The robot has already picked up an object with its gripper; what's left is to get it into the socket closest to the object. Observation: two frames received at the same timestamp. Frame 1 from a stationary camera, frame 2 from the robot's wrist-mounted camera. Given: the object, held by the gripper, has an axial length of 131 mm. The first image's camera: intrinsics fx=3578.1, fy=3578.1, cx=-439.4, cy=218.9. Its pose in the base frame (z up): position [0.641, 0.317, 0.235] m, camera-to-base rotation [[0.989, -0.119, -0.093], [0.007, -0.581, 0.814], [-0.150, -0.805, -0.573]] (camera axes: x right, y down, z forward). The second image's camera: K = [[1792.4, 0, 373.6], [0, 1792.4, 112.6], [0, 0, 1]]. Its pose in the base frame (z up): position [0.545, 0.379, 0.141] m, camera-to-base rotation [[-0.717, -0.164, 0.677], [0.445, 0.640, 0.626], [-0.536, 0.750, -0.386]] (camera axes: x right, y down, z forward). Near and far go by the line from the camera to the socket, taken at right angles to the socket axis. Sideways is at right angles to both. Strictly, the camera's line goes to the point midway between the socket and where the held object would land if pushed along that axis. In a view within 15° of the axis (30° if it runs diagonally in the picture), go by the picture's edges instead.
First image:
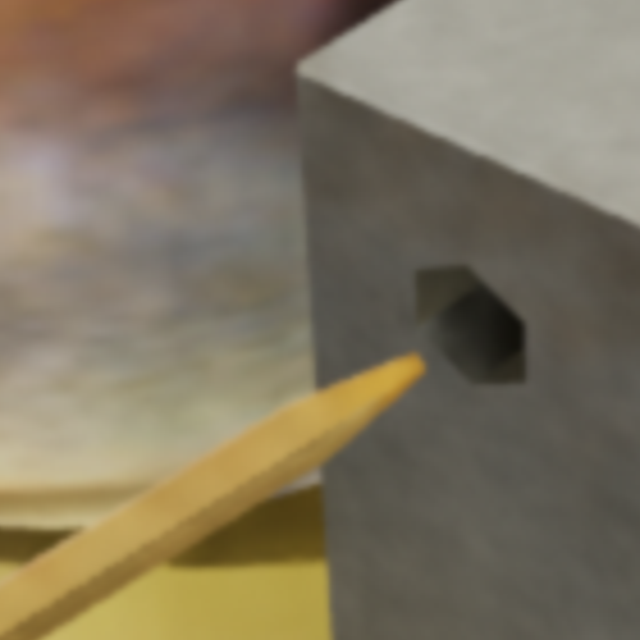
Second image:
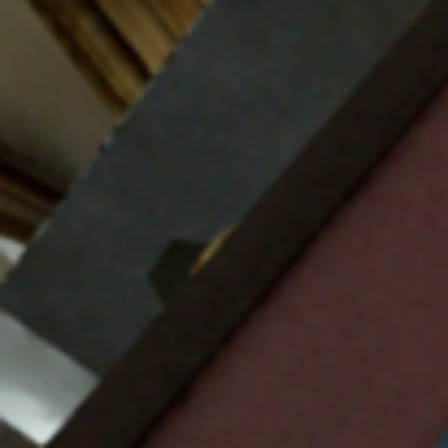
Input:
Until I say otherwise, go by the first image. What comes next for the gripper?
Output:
Swing the object's back end 2° toward the bottom of the picture and 3° toward the viewer, pivoting on its leading end. Then push it straight in.

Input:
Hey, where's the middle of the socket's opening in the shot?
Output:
[469, 325]

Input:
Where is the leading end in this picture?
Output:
[416, 363]

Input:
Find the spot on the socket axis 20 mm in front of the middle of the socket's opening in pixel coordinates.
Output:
[241, 482]

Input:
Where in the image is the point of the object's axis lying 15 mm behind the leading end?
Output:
[232, 477]

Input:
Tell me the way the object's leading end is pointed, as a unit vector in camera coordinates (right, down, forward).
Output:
[0.82, -0.44, 0.38]

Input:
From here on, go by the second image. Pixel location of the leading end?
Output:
[199, 273]

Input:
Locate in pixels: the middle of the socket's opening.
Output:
[195, 282]

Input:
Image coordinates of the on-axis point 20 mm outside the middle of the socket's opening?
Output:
[240, 242]

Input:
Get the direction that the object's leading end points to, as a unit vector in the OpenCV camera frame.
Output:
[-0.35, 0.24, 0.91]

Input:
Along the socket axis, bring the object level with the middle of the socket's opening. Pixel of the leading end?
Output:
[188, 283]

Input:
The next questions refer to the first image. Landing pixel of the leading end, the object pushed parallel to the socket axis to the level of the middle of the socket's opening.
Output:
[476, 322]
